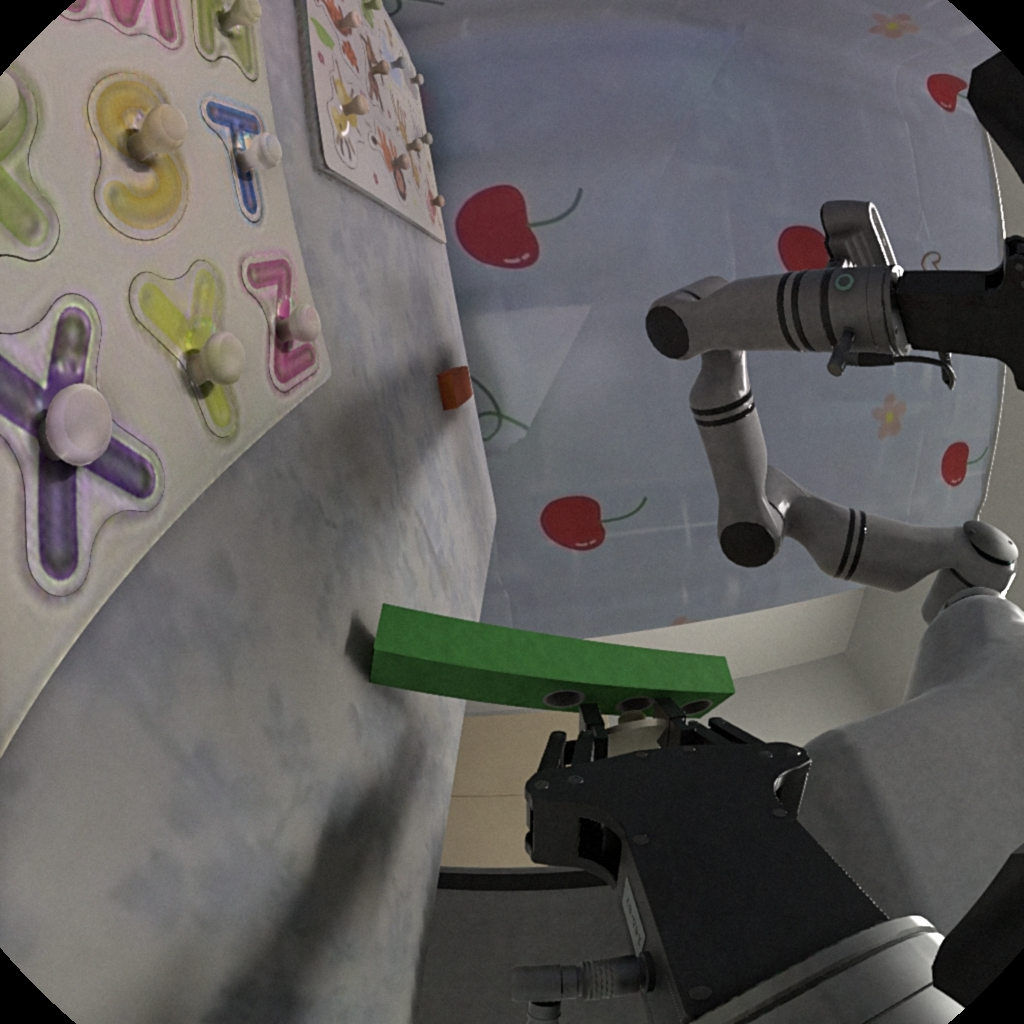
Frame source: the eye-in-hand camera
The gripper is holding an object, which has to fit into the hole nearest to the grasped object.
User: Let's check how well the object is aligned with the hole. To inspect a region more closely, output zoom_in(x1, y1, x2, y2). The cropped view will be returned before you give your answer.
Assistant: zoom_in(580, 670, 680, 770)
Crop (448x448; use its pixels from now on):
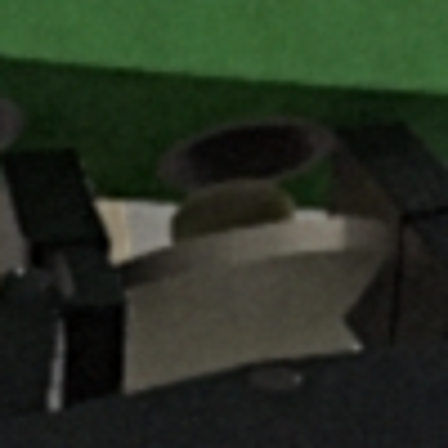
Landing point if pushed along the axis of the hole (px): (223, 167)
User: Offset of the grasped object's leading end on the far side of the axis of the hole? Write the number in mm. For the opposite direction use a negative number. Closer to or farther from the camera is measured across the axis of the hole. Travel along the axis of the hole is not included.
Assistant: 2
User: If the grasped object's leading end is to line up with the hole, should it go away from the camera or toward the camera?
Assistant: Toward
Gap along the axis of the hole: 3 mm
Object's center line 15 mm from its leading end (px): (247, 330)
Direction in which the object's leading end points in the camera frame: [-0.01, -0.67, 0.74]
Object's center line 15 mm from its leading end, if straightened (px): (247, 330)
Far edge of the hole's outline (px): (248, 184)
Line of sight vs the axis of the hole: 67.3°
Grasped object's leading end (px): (227, 191)
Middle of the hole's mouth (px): (244, 156)
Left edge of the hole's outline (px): (169, 170)
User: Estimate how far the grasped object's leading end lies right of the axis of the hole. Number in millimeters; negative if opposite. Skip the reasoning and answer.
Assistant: -2
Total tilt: 0.1°
